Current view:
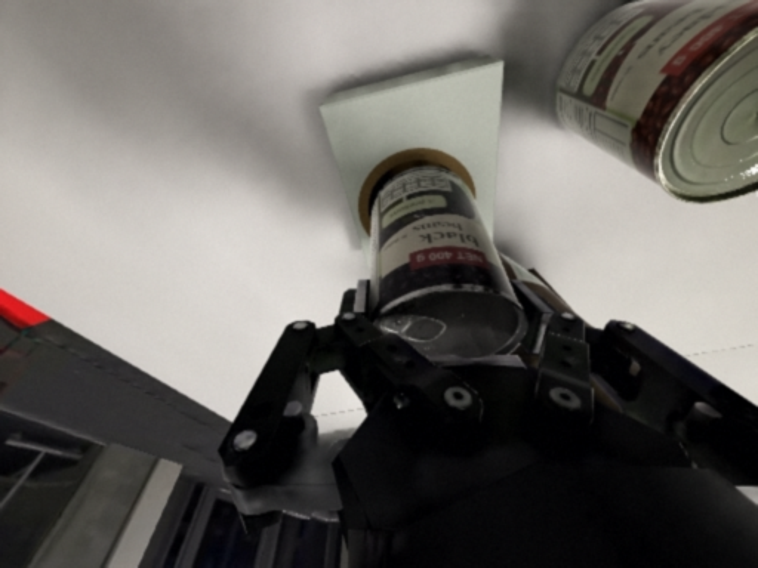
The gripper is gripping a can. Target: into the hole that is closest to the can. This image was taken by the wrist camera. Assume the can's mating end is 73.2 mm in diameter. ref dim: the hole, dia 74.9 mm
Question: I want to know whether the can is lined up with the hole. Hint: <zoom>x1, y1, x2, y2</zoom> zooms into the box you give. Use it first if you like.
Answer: <zoom>220, 40, 560, 380</zoom>
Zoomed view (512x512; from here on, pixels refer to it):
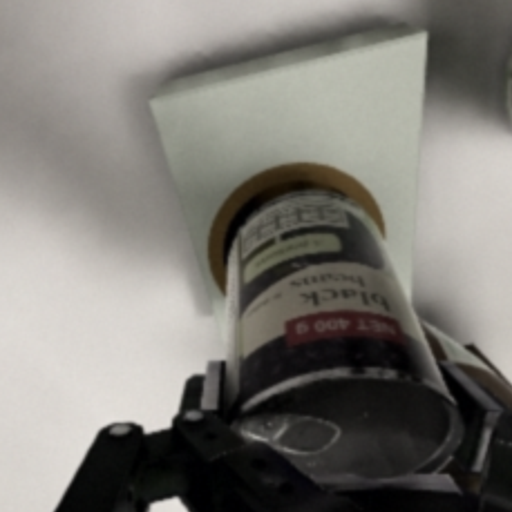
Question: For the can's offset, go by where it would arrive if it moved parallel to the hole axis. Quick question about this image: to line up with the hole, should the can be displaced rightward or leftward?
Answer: It should be displaced leftward.
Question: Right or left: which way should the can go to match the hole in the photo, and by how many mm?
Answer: Left, 3 mm
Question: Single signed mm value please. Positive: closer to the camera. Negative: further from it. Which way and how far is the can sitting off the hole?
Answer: 4
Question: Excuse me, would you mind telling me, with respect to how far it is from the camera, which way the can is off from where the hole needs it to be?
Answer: Too near the camera
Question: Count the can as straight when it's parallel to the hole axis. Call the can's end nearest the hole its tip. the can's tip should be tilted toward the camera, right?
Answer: no
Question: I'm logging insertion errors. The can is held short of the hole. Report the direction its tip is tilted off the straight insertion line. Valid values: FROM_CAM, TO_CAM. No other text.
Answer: TO_CAM
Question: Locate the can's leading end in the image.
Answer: (303, 262)
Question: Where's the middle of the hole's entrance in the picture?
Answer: (295, 254)
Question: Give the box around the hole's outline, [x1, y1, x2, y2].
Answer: [223, 180, 369, 313]
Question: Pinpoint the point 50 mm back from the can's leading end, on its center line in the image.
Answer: (316, 332)
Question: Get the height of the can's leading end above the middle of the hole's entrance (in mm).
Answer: 16 mm
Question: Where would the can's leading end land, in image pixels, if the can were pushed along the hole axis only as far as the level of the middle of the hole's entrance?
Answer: (300, 246)
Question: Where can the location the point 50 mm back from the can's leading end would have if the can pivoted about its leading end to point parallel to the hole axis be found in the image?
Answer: (315, 324)
